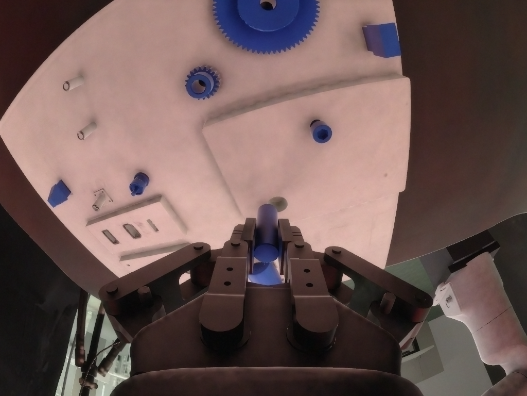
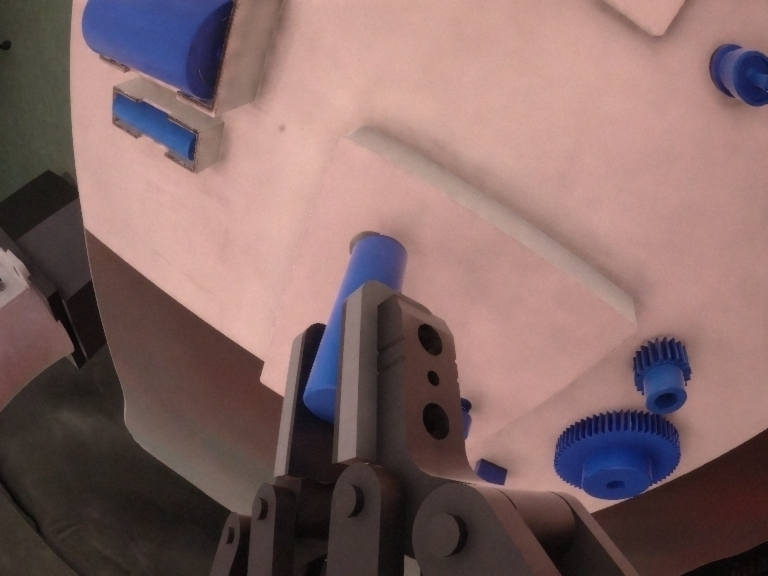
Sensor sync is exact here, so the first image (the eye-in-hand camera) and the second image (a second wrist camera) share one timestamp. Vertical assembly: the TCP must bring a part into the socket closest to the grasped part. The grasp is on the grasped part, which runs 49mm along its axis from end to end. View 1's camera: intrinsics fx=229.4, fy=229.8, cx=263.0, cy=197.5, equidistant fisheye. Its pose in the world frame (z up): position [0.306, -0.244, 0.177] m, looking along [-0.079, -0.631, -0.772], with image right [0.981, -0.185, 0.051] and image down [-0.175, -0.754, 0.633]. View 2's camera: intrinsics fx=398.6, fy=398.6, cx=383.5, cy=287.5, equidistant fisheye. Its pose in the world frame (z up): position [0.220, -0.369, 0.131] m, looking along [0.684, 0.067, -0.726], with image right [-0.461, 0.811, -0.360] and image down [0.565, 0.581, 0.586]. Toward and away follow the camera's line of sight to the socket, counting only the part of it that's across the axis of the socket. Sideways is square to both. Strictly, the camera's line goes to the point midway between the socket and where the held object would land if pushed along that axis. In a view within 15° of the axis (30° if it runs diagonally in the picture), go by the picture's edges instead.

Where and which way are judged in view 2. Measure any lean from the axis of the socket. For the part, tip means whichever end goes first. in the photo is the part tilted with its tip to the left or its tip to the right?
left
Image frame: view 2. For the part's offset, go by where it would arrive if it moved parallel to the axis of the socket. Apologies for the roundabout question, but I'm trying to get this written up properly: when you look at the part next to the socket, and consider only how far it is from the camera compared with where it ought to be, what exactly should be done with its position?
Move it farther from the camera
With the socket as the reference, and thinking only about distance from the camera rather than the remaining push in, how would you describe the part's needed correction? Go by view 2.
Further from the camera
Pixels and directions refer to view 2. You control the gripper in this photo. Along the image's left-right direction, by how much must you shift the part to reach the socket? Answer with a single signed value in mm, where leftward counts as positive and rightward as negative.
+1.7 mm
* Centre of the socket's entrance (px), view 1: [277, 204]
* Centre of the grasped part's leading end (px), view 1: [267, 212]
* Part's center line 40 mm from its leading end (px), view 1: [266, 244]
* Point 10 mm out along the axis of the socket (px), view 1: [278, 213]
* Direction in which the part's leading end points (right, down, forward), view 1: [0.03, -0.46, 0.89]
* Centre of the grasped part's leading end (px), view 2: [380, 256]
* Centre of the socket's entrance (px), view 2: [374, 255]
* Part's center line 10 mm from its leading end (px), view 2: [374, 279]
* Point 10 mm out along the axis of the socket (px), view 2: [361, 273]
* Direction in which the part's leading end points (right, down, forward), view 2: [0.16, -0.68, 0.72]
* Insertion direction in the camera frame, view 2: [0.36, -0.59, 0.73]
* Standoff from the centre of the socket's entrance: 8.8 mm
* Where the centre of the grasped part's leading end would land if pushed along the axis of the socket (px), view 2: [391, 240]
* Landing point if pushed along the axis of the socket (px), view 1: [266, 205]
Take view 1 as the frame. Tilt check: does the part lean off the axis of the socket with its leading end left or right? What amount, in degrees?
Right, 3 degrees
